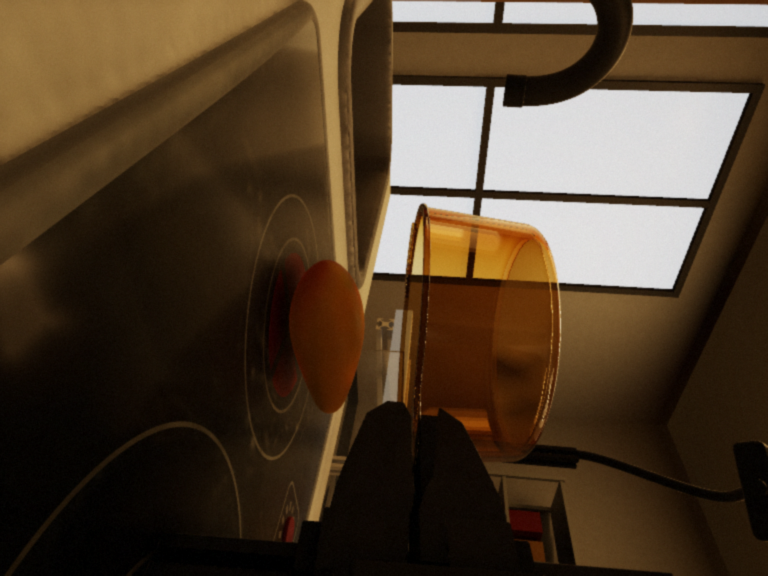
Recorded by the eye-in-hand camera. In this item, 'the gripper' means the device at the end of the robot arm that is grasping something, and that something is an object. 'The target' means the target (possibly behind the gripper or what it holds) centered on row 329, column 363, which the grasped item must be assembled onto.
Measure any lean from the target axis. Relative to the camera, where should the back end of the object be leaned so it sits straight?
Toward the camera
